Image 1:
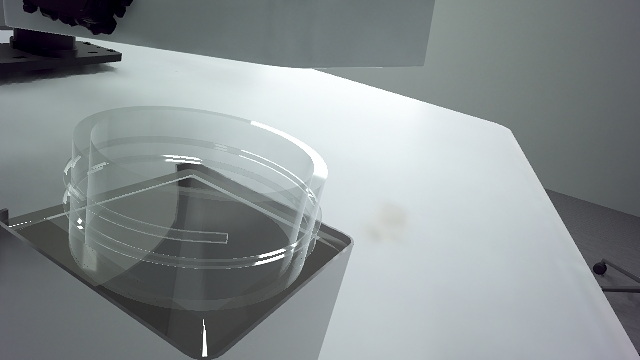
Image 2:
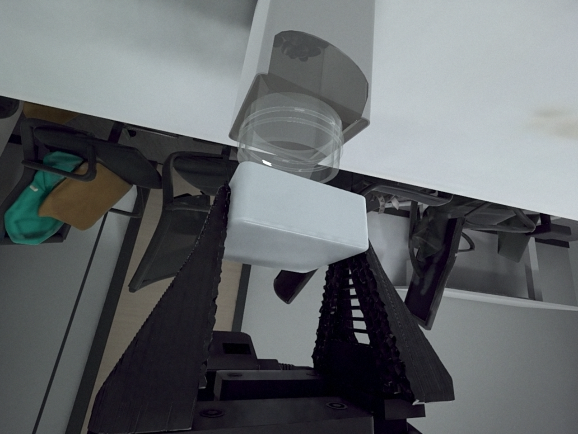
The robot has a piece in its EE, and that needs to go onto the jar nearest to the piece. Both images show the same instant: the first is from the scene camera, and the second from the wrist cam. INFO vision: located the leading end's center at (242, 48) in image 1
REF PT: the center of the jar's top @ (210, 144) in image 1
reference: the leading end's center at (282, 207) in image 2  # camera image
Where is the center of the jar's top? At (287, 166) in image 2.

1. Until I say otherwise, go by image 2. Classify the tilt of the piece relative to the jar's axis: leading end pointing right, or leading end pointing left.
left
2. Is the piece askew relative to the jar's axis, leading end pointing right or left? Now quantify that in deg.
3.3° left
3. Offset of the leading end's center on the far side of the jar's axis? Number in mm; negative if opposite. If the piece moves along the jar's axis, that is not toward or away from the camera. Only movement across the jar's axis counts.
3
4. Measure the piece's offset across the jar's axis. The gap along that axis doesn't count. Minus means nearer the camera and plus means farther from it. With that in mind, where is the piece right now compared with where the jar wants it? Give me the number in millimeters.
+3 mm
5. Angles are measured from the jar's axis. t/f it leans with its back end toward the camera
true
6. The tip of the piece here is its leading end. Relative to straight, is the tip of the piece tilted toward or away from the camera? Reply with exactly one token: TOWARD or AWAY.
AWAY
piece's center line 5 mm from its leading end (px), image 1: (244, 22)
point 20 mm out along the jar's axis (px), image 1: (225, 51)
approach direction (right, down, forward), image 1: [-0.24, 0.90, 0.36]
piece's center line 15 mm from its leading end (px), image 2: (280, 235)
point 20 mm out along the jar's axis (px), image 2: (282, 202)
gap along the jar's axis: 21 mm
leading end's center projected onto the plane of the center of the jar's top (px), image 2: (288, 169)
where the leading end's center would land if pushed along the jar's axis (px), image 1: (225, 148)
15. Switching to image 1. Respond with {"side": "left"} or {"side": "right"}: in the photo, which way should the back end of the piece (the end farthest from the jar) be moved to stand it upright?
{"side": "right"}
